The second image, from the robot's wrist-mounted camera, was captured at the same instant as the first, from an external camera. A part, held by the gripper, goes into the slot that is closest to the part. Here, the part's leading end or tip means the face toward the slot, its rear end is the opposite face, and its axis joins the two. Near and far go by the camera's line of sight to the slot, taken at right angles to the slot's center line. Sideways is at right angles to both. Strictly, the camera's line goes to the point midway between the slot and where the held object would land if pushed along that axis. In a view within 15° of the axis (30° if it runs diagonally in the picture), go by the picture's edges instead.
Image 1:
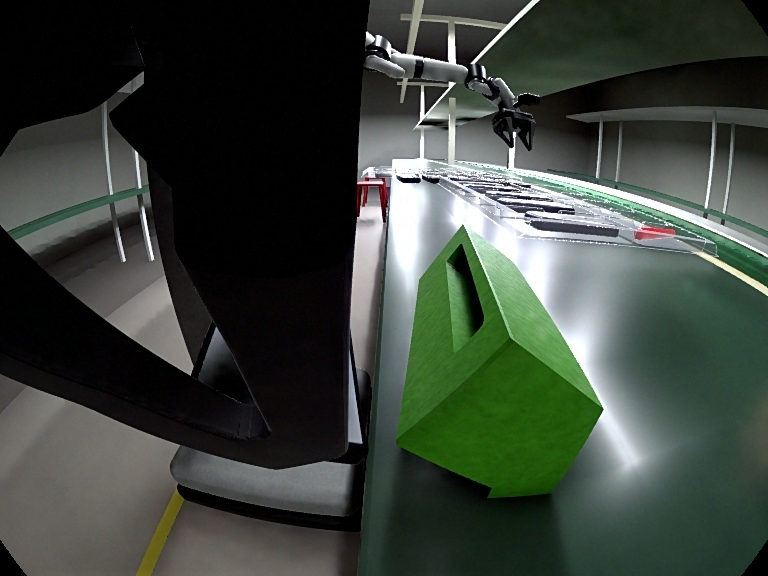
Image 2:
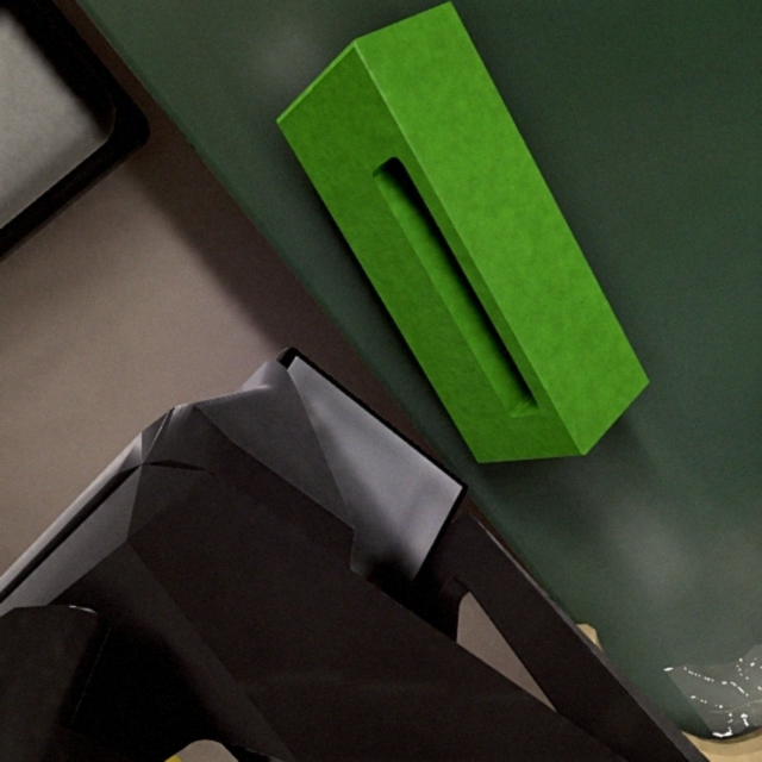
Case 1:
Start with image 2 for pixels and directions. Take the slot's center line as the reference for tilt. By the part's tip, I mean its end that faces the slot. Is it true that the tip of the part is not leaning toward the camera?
No
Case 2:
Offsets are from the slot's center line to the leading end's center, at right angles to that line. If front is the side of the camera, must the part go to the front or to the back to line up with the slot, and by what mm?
To the front, 30.3 mm.
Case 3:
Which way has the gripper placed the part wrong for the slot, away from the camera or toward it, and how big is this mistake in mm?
Away from the camera, 30.3 mm.
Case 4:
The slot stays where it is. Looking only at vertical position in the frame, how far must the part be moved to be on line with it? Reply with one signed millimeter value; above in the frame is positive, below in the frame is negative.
+9.8 mm
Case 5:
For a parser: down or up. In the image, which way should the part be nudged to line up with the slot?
up
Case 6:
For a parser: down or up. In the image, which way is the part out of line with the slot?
down
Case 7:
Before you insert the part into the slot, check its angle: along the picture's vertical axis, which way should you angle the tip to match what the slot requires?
Down
